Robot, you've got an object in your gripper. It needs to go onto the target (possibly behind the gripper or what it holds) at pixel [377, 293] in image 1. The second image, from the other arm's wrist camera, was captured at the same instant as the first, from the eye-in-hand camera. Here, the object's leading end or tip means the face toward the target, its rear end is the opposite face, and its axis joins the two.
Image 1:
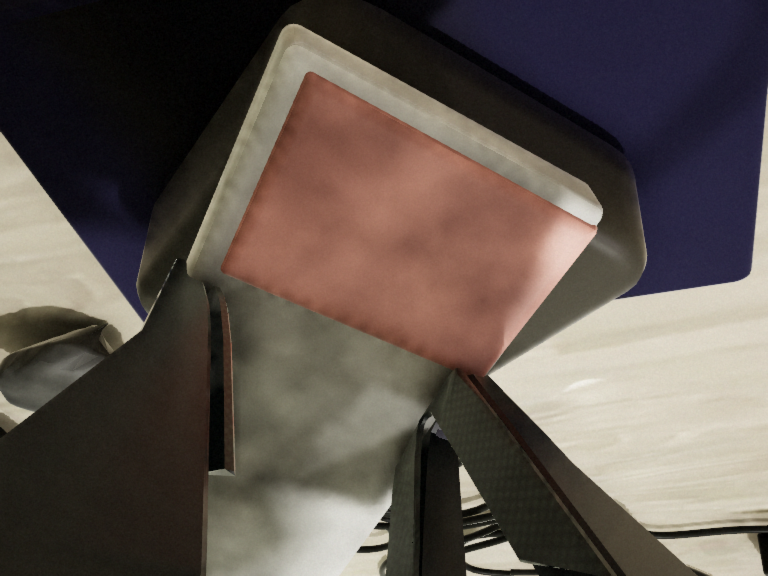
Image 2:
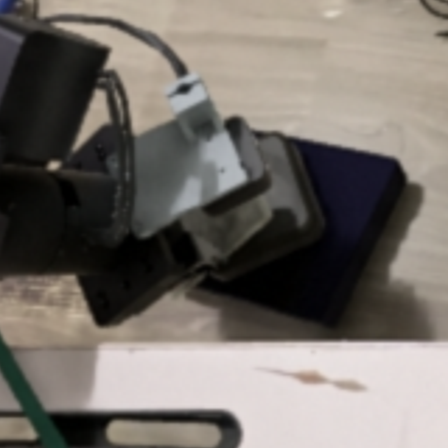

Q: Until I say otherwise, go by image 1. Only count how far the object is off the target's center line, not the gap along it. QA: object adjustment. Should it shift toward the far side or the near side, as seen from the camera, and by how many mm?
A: Far side, 27.6 mm
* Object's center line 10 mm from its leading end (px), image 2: (198, 227)
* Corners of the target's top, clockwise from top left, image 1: (307, 84), (669, 268), (419, 421), (124, 316)
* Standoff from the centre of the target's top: 33.2 mm
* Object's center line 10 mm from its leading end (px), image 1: (318, 400)
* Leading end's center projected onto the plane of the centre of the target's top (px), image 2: (226, 238)
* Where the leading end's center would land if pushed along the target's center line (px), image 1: (335, 203)
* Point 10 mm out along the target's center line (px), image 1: (373, 334)
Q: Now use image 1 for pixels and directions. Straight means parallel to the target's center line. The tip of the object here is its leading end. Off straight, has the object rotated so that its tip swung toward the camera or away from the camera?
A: Away from the camera
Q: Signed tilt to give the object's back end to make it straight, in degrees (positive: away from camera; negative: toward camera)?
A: +23°
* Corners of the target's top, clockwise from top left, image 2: (173, 175), (281, 125), (316, 225), (205, 275)
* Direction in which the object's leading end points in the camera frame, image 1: [-0.10, -0.54, 0.84]
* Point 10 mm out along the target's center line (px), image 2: (238, 195)
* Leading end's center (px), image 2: (208, 227)
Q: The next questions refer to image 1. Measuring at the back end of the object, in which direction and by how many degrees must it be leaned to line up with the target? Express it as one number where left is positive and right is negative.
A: +7°
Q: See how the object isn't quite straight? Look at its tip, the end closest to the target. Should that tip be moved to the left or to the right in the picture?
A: Right
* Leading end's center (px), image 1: (315, 361)
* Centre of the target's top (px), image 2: (242, 199)
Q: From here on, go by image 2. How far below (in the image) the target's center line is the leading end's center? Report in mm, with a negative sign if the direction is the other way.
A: +27.3
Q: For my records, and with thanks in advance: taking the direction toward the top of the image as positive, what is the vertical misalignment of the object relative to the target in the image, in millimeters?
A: -27.3 mm
